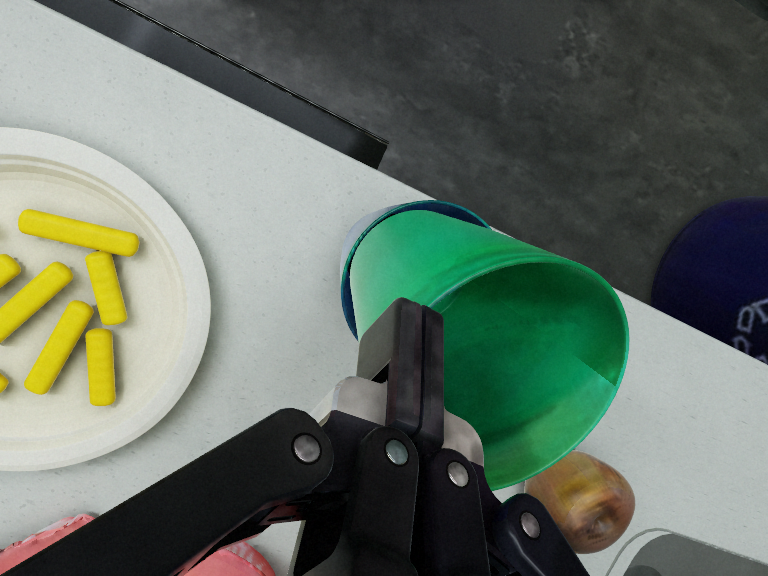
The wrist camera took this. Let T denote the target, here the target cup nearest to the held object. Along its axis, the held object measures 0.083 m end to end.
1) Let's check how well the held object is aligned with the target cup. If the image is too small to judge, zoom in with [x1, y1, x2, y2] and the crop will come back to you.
[140, 110, 590, 560]
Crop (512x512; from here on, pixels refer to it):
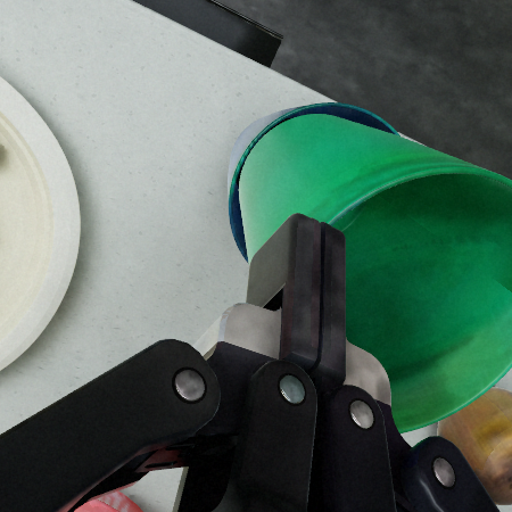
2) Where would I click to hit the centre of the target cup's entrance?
(327, 202)
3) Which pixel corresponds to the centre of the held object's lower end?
(308, 182)
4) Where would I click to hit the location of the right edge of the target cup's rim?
(416, 197)
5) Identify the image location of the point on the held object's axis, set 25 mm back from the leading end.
(334, 213)
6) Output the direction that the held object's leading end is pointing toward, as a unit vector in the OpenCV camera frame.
[-0.30, -0.42, 0.86]
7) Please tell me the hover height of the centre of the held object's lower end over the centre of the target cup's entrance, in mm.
21.7
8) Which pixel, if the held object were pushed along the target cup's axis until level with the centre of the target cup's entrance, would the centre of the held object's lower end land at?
(293, 170)
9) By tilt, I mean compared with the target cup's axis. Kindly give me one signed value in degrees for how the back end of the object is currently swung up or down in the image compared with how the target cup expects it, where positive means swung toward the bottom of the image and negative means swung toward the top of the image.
+11°
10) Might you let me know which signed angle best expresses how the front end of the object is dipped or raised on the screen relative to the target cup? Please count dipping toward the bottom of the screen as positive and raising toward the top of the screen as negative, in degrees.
-11°
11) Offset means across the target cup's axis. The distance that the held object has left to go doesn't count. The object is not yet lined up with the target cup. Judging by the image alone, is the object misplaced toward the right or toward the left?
Toward the left
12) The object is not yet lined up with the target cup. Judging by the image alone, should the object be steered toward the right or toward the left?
Toward the right
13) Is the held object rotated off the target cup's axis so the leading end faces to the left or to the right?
Left
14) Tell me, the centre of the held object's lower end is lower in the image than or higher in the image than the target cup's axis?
Higher
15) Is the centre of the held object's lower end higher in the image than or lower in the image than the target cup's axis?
Higher
